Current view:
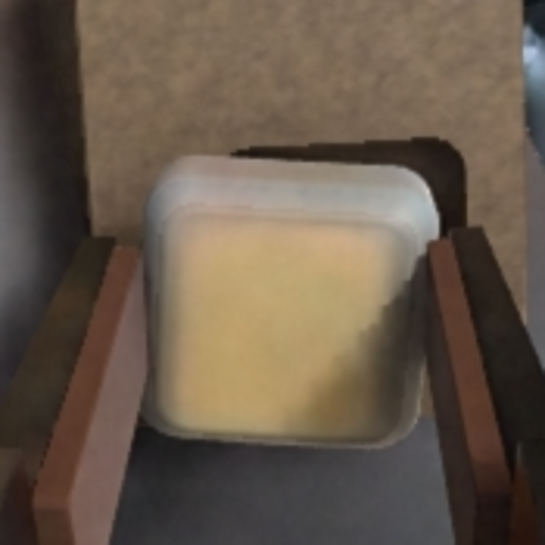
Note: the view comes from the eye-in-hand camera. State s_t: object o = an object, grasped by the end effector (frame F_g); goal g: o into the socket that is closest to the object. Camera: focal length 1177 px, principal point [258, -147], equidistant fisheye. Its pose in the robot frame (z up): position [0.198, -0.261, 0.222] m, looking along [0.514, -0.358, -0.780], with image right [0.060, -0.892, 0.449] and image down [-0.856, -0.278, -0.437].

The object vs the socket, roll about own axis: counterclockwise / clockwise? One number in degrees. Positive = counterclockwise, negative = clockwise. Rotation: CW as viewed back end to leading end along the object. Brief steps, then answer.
Across its leading end, its midline runs from [149, 279] to [422, 296]
Matched to the socket, that would run from [149, 292] to [422, 282]
So it's rolled about 6° clockwise
So: -6
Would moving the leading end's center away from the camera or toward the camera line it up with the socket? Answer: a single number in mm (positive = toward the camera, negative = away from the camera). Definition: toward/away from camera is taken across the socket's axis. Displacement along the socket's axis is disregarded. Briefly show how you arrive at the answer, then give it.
Leading end at [285, 289], socket at [344, 261]
Gap along the axis ≈ 22.5 mm
Pushed straight in, it lands at [289, 234]
Its miss has a component of 28.0 px toward the camera
Scale that way ≈ 6.57 px/mm
Offset = 28.0 / 6.57 = 4.3 mm
So: -4.3
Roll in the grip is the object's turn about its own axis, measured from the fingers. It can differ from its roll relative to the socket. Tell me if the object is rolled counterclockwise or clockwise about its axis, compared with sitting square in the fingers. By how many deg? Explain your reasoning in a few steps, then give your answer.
Across its leading end, its midline runs from [149, 279] to [422, 296]
Square in the fingers, that would run from [149, 291] to [422, 284]
So it's rolled about 6° clockwise
So: clockwise, 6°
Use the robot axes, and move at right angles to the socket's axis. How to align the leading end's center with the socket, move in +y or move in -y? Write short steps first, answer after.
Move right ≈ 7.8 mm, along [0.06, -0.87, 0.49]
Move away from the camera ≈ 4.3 mm, along [-0.86, -0.29, -0.42]
y: 7.8 × -0.87 + 4.3 × -0.29 = -8.0 mm
So: -y
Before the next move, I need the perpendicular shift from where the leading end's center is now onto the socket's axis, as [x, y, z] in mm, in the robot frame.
[-3.2, -8.0, 2.1]
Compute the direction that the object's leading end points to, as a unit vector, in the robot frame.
[0.50, -0.40, -0.77]
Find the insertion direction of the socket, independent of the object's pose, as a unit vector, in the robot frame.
[0.51, -0.40, -0.76]
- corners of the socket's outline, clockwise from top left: [213, 147], [465, 135], [468, 365], [227, 377]
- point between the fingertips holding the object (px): [284, 299]
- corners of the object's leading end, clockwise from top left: [155, 148], [434, 166], [409, 417], [144, 399]
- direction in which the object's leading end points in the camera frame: [0.04, 0.02, 1.00]
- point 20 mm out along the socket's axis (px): [348, 312]
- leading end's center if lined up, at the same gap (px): [349, 320]
